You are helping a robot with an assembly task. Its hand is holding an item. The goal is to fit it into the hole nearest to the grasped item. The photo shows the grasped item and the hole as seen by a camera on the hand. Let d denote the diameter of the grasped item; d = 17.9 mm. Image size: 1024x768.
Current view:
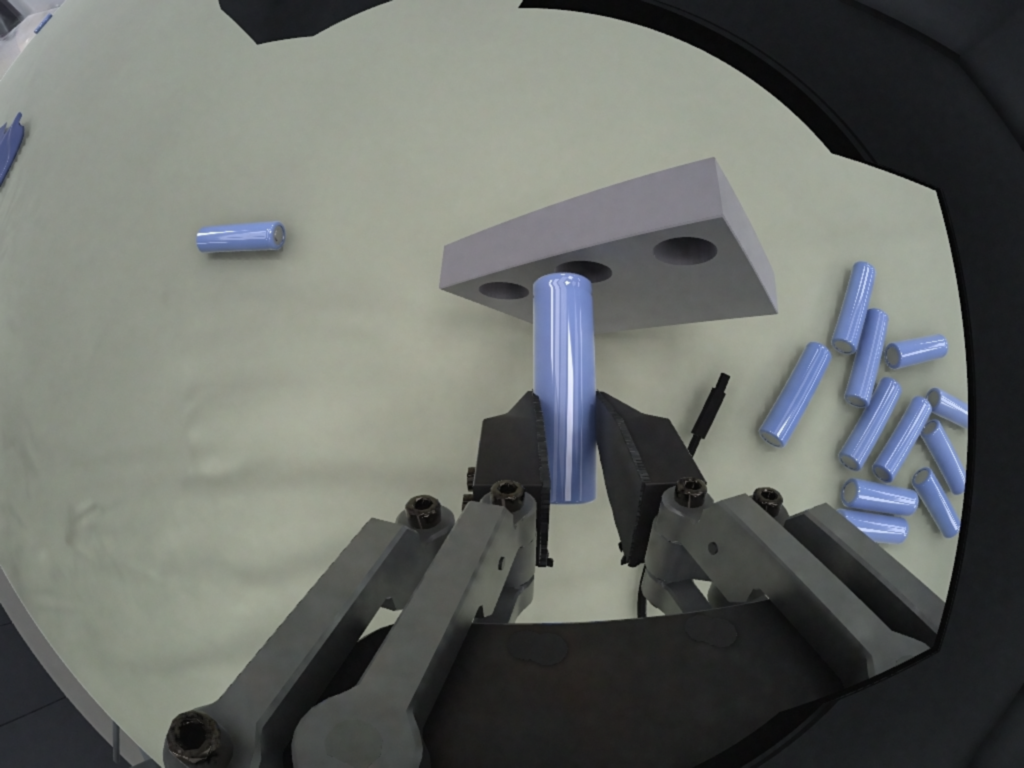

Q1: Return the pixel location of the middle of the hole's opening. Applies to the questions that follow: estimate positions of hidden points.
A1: (583, 272)
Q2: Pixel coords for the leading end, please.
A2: (562, 282)
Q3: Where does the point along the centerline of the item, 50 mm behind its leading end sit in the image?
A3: (565, 449)
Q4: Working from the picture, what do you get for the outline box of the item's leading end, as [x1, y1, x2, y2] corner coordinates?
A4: [532, 271, 591, 293]
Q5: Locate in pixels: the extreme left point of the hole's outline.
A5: (553, 271)
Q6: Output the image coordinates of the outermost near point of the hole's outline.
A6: (584, 260)
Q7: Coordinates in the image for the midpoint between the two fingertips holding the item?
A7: (562, 398)
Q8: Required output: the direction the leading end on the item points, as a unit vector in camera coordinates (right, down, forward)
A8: [0.01, -0.99, 0.15]
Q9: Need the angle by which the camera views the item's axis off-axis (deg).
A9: 68°
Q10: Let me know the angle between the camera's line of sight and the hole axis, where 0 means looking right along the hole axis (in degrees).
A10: 67°
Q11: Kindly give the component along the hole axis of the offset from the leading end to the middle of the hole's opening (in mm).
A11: 7.9 mm
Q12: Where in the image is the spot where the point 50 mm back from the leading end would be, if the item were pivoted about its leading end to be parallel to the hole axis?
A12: (553, 448)
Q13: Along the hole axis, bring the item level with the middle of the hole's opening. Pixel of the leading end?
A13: (563, 259)
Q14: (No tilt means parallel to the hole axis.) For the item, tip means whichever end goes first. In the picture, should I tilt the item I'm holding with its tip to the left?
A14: No
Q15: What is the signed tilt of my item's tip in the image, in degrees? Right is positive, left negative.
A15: -4°
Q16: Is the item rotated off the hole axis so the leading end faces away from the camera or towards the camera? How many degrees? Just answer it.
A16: away, 1°
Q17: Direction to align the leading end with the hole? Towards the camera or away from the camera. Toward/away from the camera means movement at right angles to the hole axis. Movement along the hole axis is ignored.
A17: away
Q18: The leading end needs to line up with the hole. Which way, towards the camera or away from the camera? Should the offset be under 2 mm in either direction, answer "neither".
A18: away
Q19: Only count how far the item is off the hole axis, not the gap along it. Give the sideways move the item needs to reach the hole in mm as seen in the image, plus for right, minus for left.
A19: +6.6 mm
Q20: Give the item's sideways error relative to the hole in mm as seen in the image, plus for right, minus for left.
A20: -6.6 mm
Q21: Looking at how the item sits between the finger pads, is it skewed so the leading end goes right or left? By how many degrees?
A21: 0°
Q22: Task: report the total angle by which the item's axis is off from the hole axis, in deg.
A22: 4°
